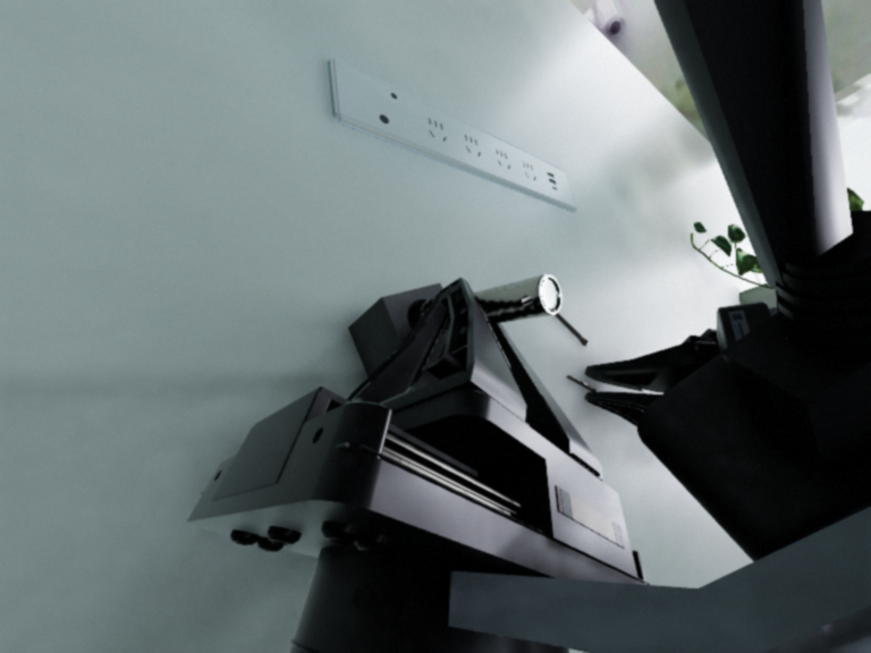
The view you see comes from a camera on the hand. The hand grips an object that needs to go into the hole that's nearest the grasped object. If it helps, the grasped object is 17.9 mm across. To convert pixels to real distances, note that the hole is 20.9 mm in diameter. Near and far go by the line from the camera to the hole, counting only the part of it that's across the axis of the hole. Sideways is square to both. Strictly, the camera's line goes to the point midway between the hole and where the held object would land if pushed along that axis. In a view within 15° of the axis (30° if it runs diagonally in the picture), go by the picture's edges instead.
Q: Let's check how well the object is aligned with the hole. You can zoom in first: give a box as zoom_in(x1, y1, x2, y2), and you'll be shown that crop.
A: zoom_in(370, 200, 540, 370)
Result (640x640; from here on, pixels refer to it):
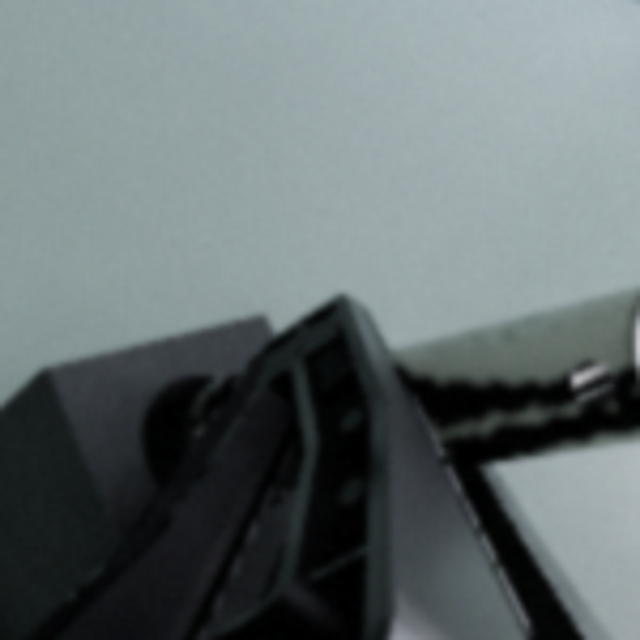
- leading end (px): (238, 445)
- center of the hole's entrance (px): (212, 449)
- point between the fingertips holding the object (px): (358, 373)
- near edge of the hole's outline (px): (156, 483)
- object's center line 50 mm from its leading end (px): (555, 381)
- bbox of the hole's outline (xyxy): [142, 375, 278, 526]
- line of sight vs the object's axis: 39°
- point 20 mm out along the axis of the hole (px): (301, 394)
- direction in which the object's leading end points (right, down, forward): [-0.62, 0.10, 0.78]
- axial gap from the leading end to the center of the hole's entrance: 2.8 mm
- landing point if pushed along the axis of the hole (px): (227, 451)
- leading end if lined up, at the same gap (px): (223, 442)
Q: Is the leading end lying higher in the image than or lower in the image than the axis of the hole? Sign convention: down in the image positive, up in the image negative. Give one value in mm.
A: +1.3
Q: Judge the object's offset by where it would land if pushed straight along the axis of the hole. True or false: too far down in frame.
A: True
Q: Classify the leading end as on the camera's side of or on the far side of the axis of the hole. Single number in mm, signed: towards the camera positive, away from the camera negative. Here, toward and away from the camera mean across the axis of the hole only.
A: -1.9
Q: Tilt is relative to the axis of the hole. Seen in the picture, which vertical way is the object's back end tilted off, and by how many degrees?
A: Down, 12°
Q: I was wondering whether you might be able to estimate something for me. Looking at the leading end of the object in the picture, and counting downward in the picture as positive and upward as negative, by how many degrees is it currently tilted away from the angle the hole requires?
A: -12°
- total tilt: 12°
